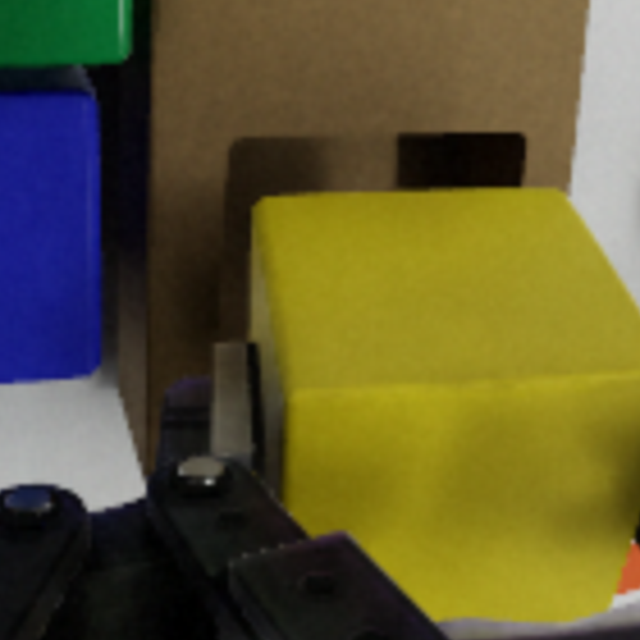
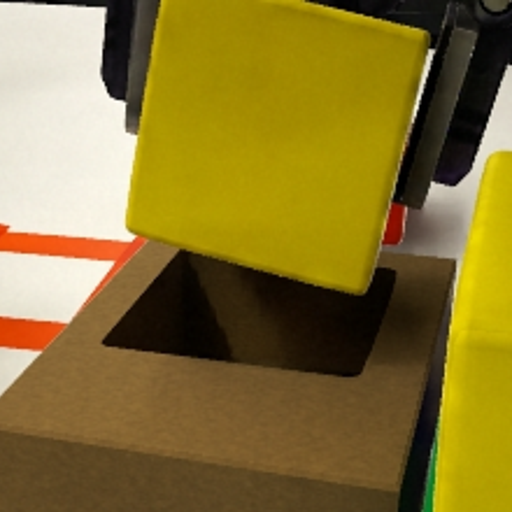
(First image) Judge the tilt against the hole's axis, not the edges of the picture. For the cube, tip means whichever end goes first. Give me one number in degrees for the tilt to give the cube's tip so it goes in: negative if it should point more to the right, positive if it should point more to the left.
+11°

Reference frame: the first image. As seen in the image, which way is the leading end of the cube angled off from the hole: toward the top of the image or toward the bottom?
top

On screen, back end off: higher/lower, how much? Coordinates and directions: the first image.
Lower, 12°

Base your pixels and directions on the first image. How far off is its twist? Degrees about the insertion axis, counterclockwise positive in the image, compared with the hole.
+4

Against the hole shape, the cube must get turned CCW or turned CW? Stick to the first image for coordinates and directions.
CW

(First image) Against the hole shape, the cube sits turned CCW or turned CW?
CCW
